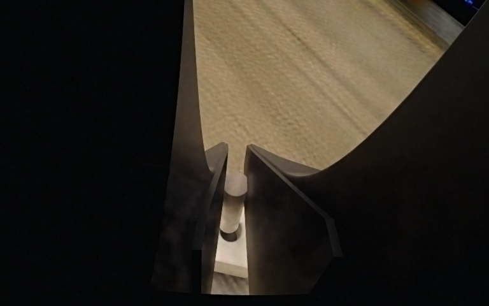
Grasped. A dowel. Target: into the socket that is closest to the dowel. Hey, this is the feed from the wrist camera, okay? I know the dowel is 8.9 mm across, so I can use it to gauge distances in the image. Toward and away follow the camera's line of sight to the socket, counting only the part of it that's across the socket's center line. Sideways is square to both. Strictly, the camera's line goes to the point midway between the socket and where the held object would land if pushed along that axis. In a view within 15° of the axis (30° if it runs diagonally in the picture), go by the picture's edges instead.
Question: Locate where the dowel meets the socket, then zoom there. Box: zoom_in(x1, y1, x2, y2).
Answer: zoom_in(170, 190, 270, 290)
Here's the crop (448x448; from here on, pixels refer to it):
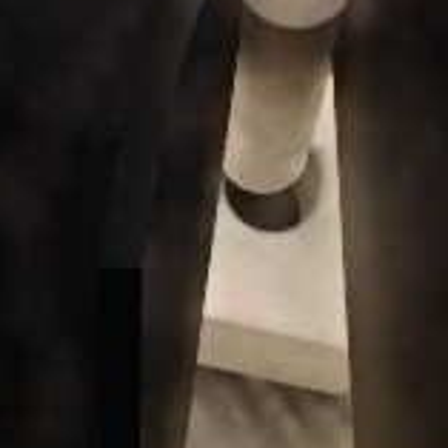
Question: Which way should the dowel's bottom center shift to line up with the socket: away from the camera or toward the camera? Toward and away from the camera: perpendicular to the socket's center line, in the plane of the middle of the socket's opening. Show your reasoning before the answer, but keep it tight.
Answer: Bottom at [263, 150], socket at [273, 180]
Gap along the axis ≈ 1.5 mm
Pushed straight in, it lands at [261, 154]
Its miss has a component of 17.9 px away from the camera
Scale that way ≈ 9.71 px/mm
Offset = 17.9 / 9.71 = 1.8 mm
Answer: toward
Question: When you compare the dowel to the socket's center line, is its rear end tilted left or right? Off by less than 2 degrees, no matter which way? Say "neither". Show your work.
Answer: Bottom at [263, 150]
30 mm back along its center line: [281, 52]
If it were straight, that would be at [307, 55]
The difference has a component of 25.1 px left
At about 11.98 px/mm, that's 25.1 / 11.98 = 2.1 mm
Its rear end leans asin(2.1 / 30) = 4° that way, so its bottom points right
Answer: left
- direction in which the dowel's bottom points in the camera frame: [-0.09, 0.45, 0.89]
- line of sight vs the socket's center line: 16 degrees
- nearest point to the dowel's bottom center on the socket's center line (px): [275, 177]
